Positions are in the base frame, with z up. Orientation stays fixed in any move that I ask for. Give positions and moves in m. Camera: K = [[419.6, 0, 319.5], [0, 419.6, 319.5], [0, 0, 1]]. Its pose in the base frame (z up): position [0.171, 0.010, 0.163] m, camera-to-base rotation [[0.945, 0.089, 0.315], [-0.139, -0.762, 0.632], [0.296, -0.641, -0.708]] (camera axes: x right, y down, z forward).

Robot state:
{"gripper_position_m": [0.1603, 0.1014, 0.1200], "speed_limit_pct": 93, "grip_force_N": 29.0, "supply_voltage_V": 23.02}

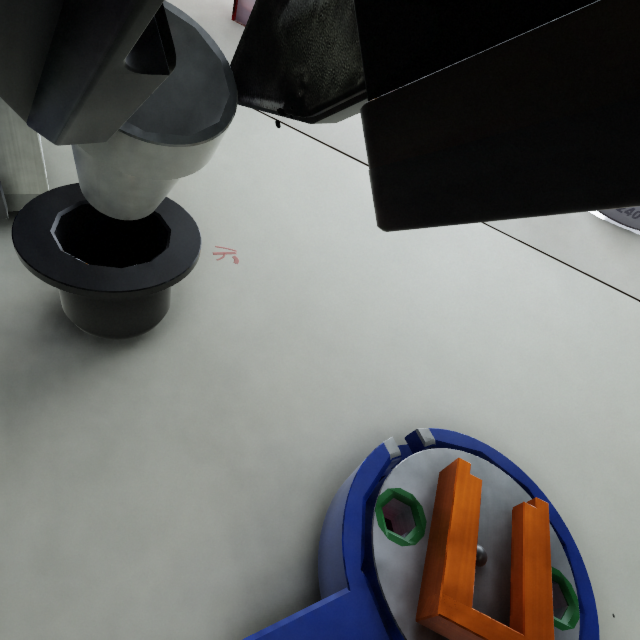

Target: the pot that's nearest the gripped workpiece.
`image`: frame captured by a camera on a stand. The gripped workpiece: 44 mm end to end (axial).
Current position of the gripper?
[0.1603, 0.1014, 0.1200]

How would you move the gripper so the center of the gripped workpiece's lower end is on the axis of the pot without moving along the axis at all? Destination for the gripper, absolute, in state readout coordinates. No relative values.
[0.1576, 0.1024, 0.1200]

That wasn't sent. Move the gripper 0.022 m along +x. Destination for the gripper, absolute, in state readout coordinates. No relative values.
[0.1823, 0.1014, 0.1200]
